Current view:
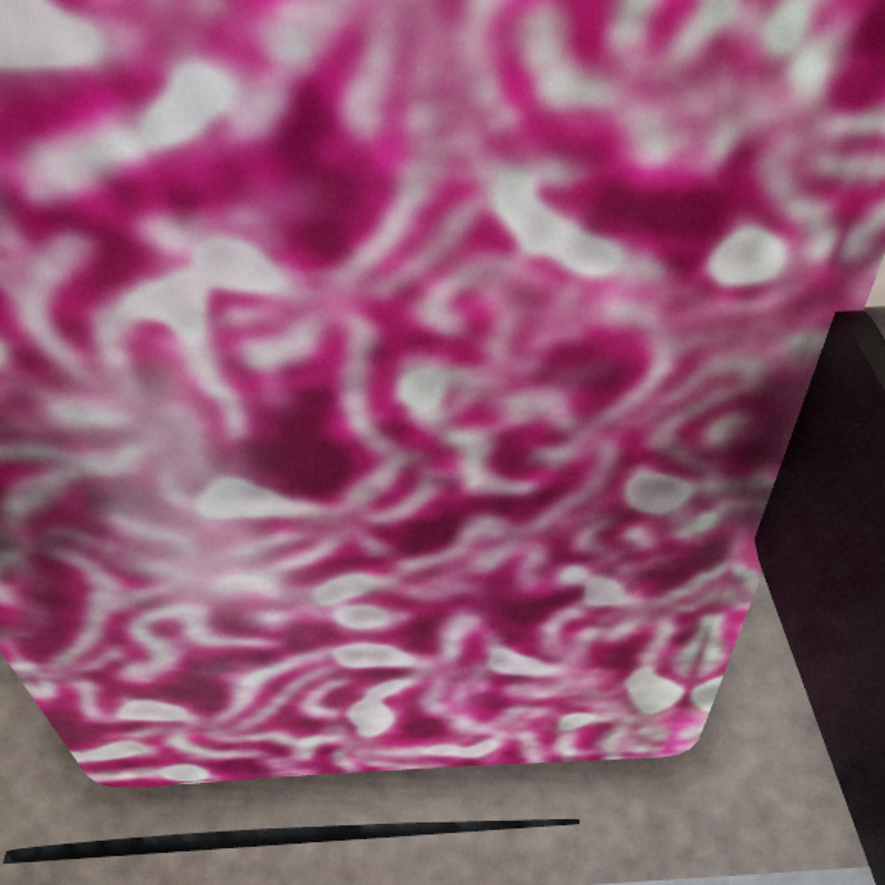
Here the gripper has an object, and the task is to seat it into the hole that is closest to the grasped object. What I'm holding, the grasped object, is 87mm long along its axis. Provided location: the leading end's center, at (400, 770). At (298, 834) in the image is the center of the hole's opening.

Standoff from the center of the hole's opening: 10.4 mm
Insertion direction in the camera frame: [-0.03, 0.72, 0.69]

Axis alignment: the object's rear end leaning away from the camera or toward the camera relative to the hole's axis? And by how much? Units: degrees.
Toward, 5°
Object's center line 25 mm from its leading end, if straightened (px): (389, 608)

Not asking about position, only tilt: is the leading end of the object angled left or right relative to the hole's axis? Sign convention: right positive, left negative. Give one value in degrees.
+1

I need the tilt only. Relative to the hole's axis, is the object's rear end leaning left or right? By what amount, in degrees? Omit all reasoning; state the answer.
Left, 1°
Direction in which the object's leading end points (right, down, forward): [-0.02, 0.66, 0.75]
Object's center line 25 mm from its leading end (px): (385, 630)
